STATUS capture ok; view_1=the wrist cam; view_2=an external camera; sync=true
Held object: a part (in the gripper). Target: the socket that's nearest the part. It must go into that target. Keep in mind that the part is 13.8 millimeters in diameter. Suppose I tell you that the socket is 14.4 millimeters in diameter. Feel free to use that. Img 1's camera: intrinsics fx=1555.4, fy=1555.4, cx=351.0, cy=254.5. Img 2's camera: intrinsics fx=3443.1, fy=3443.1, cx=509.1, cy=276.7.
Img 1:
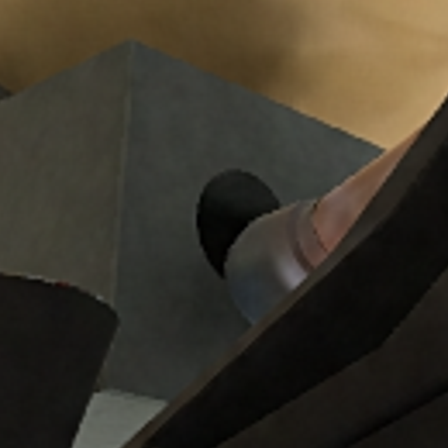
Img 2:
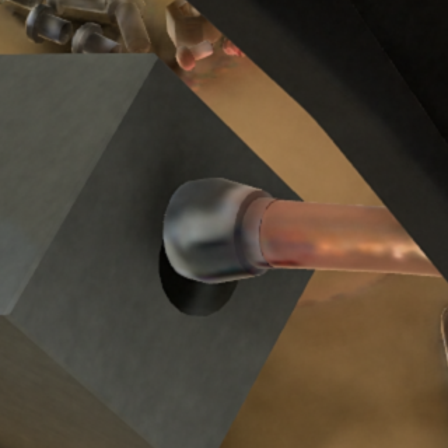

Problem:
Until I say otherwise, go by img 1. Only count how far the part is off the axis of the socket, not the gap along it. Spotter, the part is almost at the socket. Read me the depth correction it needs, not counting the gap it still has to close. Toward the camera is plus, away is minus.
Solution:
-3.6 mm

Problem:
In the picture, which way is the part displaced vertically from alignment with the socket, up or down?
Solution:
Down

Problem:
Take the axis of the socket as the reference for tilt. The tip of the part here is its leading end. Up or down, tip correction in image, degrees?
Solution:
Up 14°

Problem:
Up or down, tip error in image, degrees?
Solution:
Down 14°

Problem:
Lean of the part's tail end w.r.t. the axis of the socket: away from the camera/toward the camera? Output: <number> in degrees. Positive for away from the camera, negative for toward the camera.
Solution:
-1
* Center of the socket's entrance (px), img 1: (244, 230)
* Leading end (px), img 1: (263, 291)
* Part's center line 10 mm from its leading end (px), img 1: (315, 254)
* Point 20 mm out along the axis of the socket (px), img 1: (369, 190)
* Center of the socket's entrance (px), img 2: (200, 262)
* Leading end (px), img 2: (180, 228)
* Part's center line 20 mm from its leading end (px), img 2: (307, 235)
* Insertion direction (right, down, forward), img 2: [-0.72, -0.04, 0.69]
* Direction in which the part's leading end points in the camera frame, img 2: [-0.86, -0.05, 0.50]
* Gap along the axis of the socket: 3.7 mm
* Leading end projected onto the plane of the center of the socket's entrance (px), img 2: (162, 227)
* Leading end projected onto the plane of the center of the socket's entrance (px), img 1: (241, 297)

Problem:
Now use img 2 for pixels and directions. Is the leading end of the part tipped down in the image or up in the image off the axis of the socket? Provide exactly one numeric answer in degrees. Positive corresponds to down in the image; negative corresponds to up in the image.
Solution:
0

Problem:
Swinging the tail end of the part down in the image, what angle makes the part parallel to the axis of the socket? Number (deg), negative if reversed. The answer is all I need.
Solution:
0
